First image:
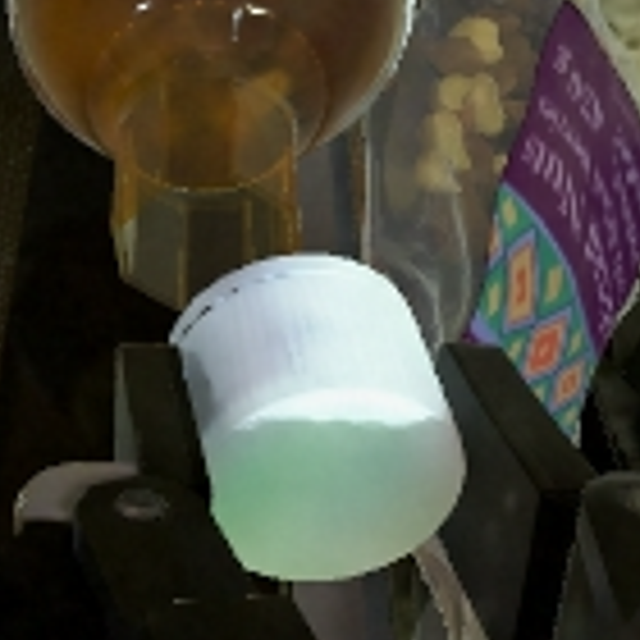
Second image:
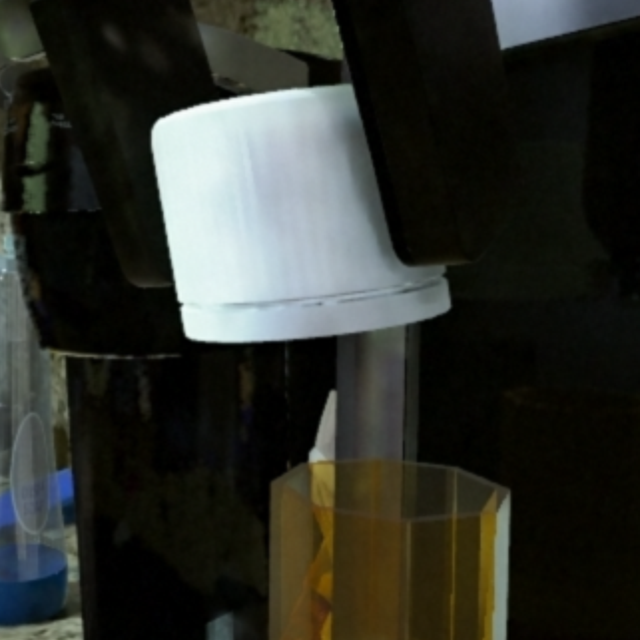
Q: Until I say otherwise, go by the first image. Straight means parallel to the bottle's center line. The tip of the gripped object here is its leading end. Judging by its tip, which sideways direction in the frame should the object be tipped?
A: Right
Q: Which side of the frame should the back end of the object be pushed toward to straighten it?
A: Left
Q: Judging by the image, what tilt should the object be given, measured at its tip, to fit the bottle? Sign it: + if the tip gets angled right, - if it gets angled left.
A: 5°
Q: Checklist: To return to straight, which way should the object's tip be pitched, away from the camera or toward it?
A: The tip should be pitched 5° toward the camera.
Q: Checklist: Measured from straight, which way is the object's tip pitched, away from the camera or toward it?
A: The tip is pitched 5° away from the camera.
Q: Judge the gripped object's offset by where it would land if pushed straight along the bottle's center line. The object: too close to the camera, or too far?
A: Too far
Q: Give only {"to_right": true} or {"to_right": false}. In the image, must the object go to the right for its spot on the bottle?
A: {"to_right": false}
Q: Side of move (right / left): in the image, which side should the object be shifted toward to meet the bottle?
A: Left
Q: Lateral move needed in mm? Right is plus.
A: -9.9 mm
